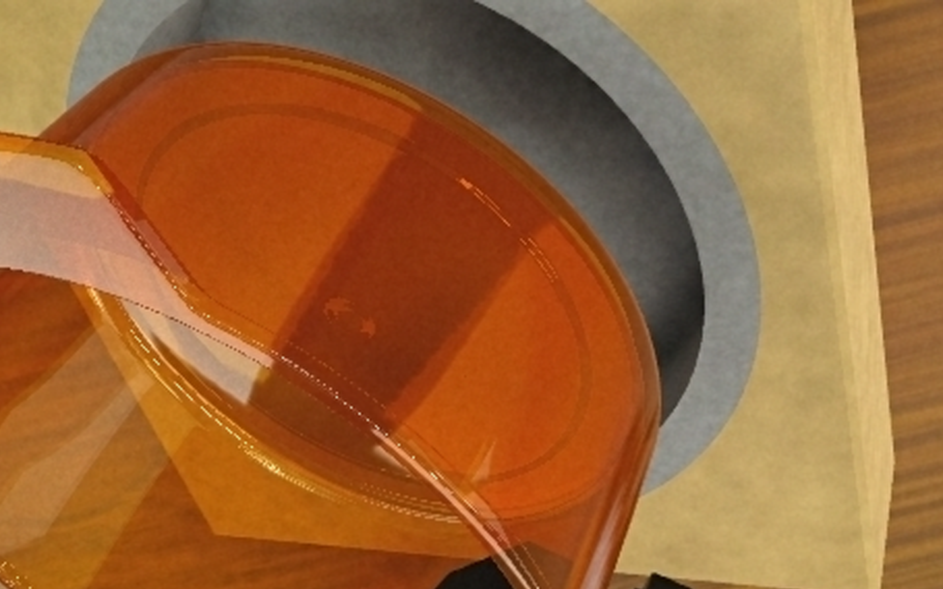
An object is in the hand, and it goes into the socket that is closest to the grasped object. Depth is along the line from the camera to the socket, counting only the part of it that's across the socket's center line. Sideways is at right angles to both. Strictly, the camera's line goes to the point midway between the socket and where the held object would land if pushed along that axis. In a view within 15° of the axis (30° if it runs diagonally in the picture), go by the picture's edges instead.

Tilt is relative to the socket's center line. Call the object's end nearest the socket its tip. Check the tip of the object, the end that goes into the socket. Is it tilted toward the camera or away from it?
Toward the camera
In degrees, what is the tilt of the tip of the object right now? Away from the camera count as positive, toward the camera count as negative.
-5.7°
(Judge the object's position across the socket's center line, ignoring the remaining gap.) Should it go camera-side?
No.
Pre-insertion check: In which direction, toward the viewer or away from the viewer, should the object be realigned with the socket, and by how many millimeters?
Away from the viewer, 5.8 mm
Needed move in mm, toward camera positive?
-5.8 mm
